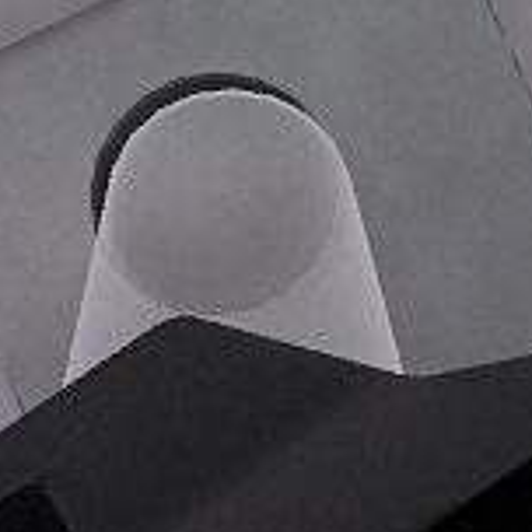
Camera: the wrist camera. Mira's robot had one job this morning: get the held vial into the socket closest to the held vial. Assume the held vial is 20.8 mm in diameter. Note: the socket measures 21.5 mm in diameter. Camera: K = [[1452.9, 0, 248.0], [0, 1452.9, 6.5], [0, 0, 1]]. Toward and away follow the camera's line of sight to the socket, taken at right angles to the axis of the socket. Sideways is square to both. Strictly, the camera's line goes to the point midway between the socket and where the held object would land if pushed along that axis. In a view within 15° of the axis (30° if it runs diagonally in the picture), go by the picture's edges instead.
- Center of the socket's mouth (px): (215, 195)
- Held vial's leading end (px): (229, 203)
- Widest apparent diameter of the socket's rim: 251 px
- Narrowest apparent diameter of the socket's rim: 239 px
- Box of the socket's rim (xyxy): [91, 73, 337, 314]
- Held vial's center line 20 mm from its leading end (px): (231, 297)
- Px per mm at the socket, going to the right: 11.5
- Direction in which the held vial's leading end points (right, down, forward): [-0.02, -0.21, 0.98]
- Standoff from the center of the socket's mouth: 1.9 mm
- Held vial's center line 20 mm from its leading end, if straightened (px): (260, 274)
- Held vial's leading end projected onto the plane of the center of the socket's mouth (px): (227, 197)

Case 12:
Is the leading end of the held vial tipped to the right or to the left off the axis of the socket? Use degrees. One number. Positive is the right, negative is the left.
7

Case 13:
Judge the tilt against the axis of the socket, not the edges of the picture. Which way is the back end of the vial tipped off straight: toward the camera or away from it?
The back end is tipped away from the camera.
